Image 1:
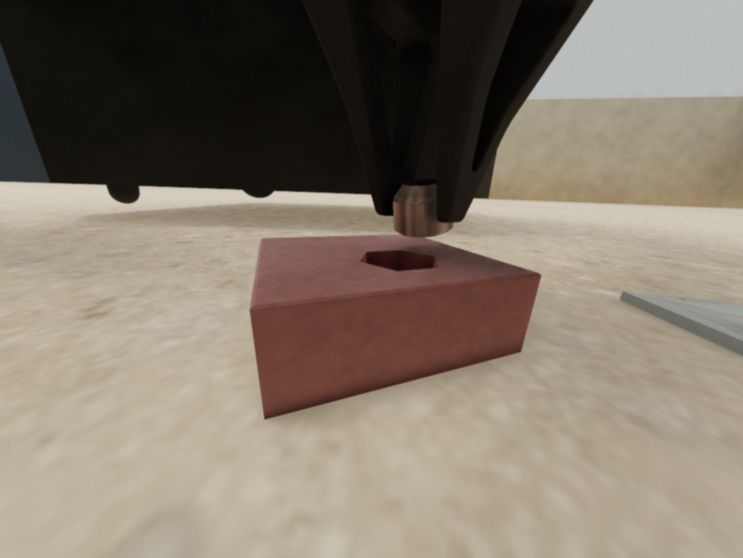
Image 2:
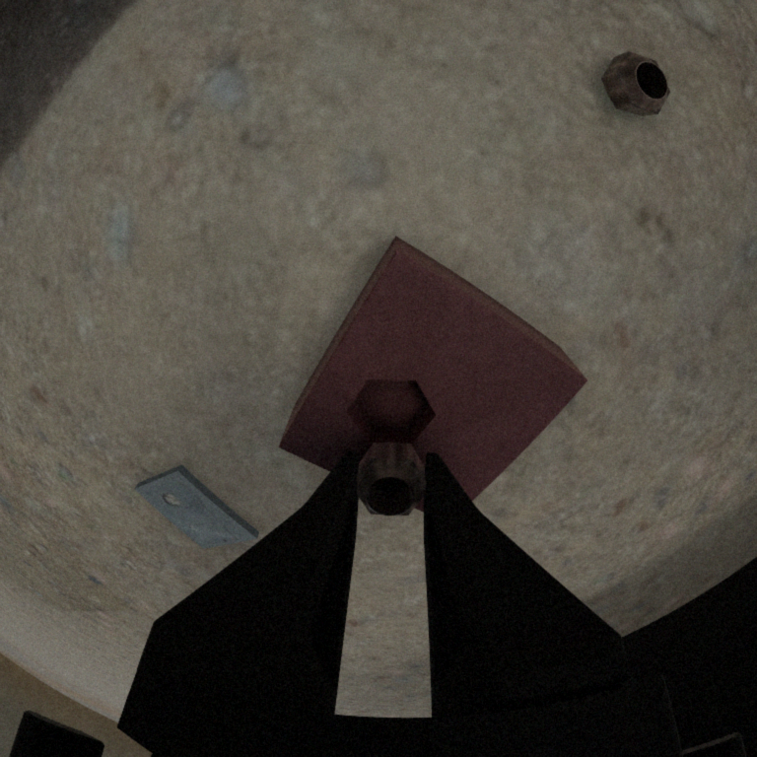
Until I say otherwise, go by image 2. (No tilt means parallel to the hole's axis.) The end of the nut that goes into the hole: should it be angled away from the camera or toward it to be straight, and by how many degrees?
Toward the camera, 12°

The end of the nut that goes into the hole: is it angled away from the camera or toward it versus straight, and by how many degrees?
Away from the camera, 12°

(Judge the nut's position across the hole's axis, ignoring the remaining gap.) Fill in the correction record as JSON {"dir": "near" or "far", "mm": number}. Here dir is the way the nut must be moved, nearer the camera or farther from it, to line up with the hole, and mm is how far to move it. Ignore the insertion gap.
{"dir": "near", "mm": 14.9}

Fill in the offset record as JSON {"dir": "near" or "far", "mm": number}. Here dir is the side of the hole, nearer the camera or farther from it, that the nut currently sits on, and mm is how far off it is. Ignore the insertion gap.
{"dir": "far", "mm": 14.9}

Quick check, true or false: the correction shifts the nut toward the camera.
True
